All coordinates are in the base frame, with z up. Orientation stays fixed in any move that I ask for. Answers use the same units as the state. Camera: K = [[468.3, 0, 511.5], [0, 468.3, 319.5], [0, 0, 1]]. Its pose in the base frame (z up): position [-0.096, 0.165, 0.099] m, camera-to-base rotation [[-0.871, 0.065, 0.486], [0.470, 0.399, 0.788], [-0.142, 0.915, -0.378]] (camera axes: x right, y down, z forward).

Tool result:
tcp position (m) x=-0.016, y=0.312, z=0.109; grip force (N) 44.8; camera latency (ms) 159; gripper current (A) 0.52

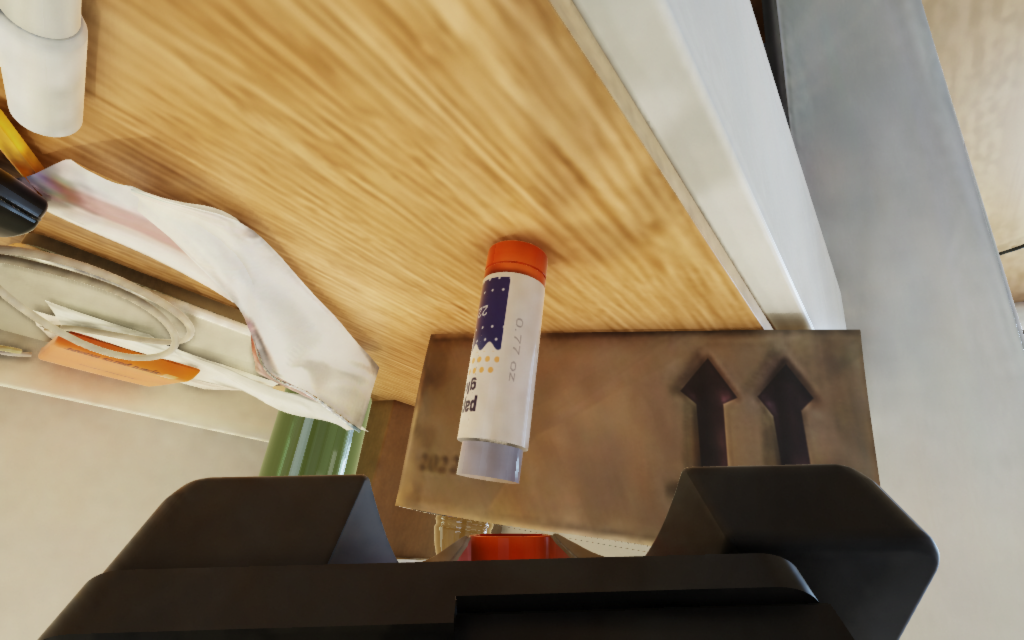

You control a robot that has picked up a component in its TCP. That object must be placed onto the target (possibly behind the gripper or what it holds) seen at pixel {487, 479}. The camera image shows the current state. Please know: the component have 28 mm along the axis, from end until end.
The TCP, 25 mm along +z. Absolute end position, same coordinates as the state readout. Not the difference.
x=-0.016, y=0.312, z=0.134
